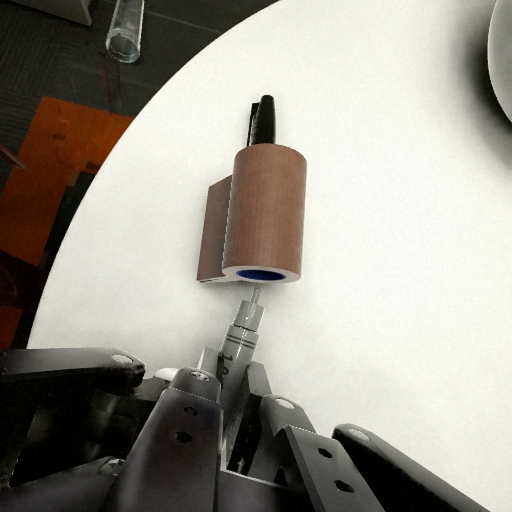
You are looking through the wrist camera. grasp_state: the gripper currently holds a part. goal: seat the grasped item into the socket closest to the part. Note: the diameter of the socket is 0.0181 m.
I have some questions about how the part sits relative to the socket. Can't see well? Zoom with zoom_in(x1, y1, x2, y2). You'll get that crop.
zoom_in(150, 220, 320, 390)
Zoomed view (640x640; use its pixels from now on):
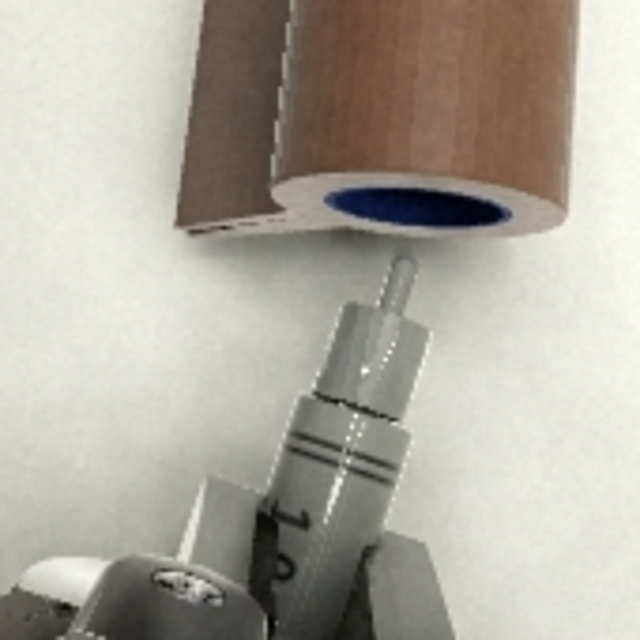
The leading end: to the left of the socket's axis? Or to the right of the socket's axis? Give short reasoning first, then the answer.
Leading end at (408, 256), socket at (418, 208)
Gap along the axis ≈ 5.6 mm
Pushed straight in, it lands at (412, 203)
Its miss has a component of 5.9 px to the left
Scale that way ≈ 9.6 px/mm
Offset = 5.9 / 9.6 = 0.6 mm
Answer: Left
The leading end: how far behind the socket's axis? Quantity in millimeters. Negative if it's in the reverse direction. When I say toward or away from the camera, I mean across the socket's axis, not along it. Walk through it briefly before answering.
Leading end at (408, 256), socket at (418, 208)
Gap along the axis ≈ 5.6 mm
Pushed straight in, it lands at (412, 203)
Its miss has a component of 5.0 px toward the viewer
Scale that way ≈ 2.0 px/mm
Offset = 5.0 / 2.0 = 2.5 mm
Answer: -2.5
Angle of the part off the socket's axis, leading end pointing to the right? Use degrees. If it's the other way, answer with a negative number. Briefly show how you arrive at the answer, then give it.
Leading end at (408, 256)
30 mm back along its center line: (311, 548)
If it were straight, that would be at (382, 563)
The difference has a component of 71.9 px to the left
At about 10.38 px/mm, that's 71.9 / 10.38 = 6.9 mm
Its back end leans asin(6.9 / 30) = 13° that way, so its leading end points to the right
Answer: 13
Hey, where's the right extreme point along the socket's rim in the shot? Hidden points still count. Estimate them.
(504, 216)
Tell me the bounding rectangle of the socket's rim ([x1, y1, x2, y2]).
[332, 188, 504, 226]
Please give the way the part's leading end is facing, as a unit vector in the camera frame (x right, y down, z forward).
[0.31, -0.92, 0.25]
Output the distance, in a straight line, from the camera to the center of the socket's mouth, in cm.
13.8 cm
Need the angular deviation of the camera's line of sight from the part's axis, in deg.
80
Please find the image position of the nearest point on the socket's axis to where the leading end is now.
(413, 261)
